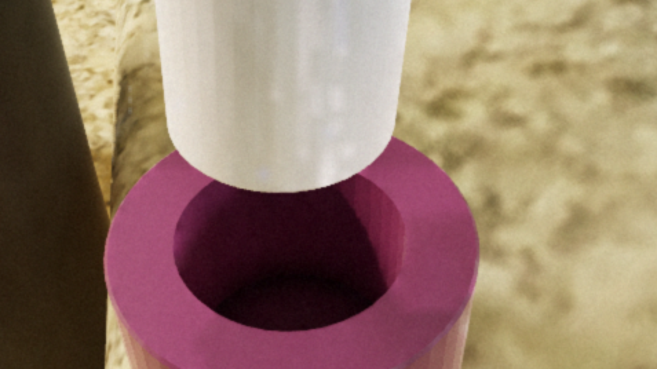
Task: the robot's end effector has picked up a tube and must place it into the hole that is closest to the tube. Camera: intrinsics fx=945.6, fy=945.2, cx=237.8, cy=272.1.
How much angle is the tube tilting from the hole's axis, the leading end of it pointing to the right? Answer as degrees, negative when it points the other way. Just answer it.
-2.7
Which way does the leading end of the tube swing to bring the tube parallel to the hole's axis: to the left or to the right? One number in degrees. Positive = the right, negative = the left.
2.7
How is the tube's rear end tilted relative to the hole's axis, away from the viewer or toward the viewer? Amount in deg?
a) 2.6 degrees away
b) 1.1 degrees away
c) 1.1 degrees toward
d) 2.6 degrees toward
a
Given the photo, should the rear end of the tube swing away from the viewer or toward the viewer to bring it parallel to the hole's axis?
Toward
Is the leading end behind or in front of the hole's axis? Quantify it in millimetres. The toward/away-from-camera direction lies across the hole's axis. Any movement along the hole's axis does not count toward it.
Behind, 0.6 mm
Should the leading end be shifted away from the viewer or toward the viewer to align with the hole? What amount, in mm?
Toward, 0.6 mm
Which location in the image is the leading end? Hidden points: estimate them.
(280, 122)
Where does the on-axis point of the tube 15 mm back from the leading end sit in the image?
(280, 38)
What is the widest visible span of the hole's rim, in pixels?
234 px
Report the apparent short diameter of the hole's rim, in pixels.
172 px
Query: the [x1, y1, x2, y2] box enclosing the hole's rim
[173, 157, 406, 331]
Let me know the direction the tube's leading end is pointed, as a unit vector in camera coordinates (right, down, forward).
[0.03, 0.67, 0.74]
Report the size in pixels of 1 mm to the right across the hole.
5.8
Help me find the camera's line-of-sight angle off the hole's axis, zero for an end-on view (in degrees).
41.9 degrees
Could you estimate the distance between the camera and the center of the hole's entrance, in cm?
16.5 cm
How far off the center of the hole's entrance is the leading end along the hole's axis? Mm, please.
26.0 mm
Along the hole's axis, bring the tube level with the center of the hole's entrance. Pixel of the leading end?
(287, 235)
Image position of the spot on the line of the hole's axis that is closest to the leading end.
(281, 124)
